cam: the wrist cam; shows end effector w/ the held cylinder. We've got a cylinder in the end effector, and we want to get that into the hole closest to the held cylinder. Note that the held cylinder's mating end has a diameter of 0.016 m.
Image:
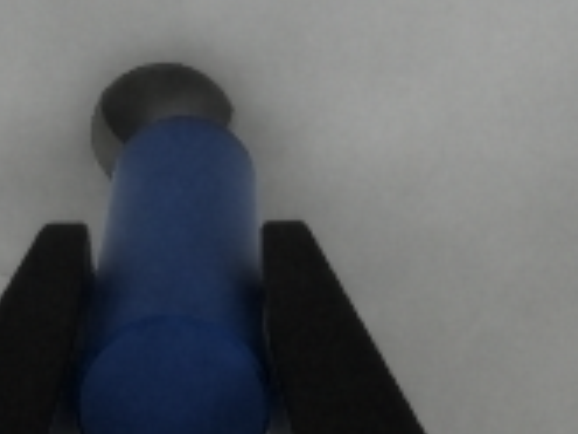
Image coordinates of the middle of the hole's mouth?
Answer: (164, 133)
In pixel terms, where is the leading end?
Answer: (184, 181)
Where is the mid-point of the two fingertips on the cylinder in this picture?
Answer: (167, 257)
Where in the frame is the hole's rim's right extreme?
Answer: (237, 138)
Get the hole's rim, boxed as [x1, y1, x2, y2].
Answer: [91, 63, 237, 201]
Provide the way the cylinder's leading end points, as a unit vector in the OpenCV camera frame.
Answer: [0.05, -0.19, 0.98]
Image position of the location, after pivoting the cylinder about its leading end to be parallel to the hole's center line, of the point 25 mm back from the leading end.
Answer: (180, 278)
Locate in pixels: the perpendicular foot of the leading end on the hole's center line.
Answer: (162, 150)
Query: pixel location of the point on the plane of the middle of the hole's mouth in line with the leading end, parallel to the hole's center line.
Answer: (185, 163)
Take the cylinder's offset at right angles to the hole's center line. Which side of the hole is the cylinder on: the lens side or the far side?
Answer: the far side
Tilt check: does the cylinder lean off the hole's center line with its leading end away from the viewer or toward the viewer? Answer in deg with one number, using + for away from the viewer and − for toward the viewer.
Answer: 0.6
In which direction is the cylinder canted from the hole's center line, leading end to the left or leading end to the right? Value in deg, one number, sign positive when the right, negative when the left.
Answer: 0.2
